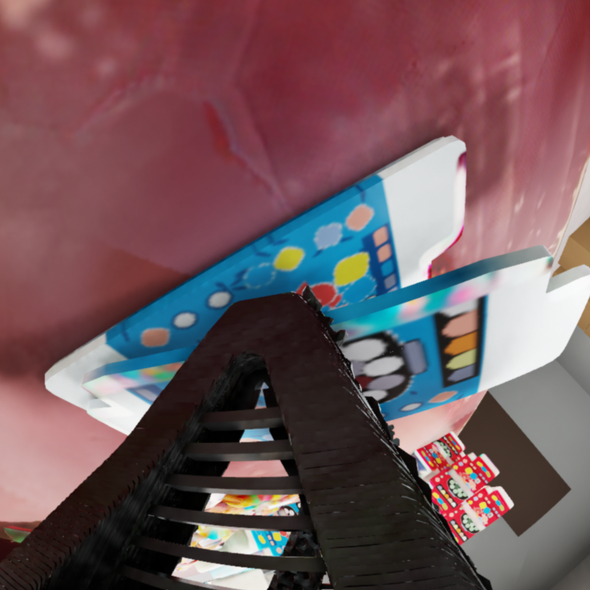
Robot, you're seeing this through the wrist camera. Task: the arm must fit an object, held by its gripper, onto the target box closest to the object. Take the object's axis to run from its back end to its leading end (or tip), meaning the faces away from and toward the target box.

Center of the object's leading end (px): [320, 388]
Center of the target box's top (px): [282, 324]
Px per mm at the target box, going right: 3.4
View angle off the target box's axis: 55.6°
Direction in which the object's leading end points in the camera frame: [-0.14, -0.65, 0.75]
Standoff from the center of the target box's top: 25.0 mm
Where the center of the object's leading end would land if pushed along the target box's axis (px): [279, 315]
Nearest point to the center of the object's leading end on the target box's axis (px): [321, 396]
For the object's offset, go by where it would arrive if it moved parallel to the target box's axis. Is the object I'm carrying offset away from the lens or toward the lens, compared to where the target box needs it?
It's offset toward the lens.
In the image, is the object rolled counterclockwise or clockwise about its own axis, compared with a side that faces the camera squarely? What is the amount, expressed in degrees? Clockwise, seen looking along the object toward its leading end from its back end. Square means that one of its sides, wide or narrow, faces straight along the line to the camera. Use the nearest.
15.2° counterclockwise
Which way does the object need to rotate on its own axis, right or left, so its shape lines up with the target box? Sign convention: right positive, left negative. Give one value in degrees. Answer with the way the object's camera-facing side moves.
1.2
